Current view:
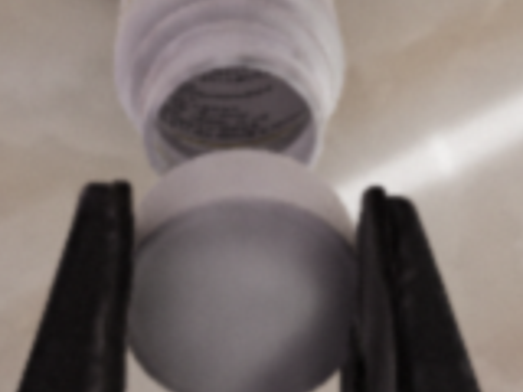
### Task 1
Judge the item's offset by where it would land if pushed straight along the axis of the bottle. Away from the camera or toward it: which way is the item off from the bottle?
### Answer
away
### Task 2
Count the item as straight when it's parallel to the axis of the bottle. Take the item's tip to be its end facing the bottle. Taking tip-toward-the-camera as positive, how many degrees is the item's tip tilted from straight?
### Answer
-10 degrees
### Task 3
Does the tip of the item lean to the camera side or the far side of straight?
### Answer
It leans to the far side, by 10°.
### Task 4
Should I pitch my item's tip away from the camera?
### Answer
No.
